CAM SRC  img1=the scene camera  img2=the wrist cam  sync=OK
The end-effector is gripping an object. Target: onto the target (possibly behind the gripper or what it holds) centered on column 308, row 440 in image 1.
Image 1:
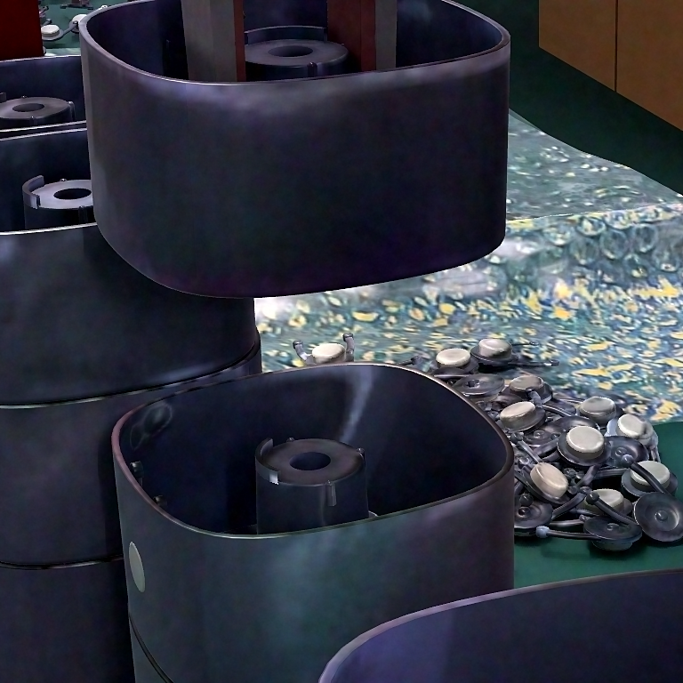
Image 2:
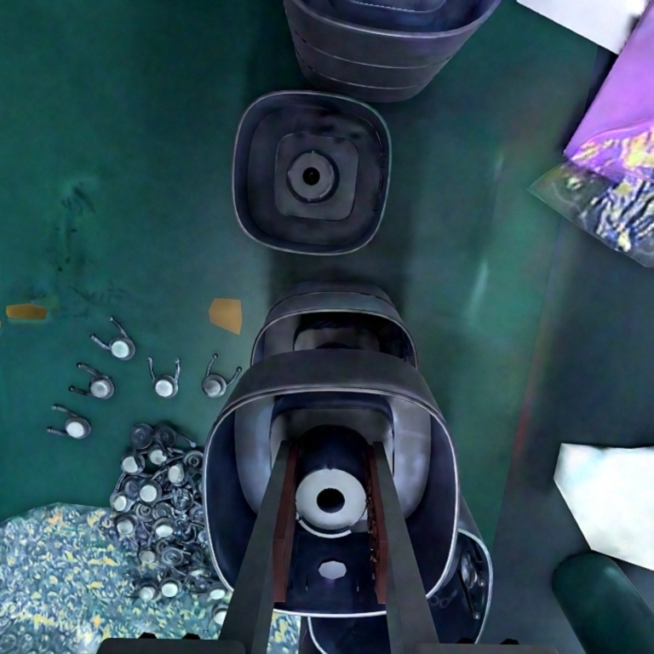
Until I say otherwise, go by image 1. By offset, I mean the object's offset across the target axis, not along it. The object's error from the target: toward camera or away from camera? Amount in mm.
Away from camera, 4.5 mm.
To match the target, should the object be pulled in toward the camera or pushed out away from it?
Pulled in
